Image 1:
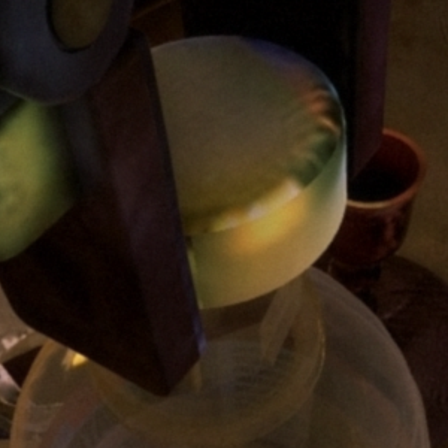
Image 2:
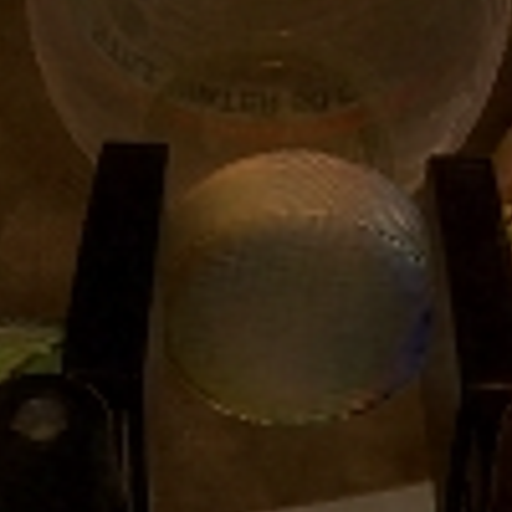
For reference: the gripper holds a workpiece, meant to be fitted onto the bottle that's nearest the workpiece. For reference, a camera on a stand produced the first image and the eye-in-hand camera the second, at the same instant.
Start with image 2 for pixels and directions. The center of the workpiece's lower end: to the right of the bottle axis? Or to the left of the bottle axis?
right

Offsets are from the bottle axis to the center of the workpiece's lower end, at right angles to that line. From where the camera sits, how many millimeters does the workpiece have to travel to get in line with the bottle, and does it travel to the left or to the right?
3.1 mm, to the left

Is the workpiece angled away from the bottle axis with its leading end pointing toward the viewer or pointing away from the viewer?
away

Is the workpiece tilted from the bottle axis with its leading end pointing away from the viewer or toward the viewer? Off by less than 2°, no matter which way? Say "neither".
away
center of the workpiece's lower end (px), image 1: (206, 204)
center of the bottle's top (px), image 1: (194, 270)
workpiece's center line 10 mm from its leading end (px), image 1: (193, 128)
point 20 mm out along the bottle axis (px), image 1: (179, 131)
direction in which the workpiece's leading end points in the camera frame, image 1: [0.18, 0.52, 0.83]
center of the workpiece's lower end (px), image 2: (295, 264)
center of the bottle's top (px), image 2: (265, 216)
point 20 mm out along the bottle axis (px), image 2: (264, 347)
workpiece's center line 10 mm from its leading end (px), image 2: (297, 326)
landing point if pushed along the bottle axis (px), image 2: (294, 217)
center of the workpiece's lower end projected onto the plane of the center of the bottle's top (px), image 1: (210, 252)
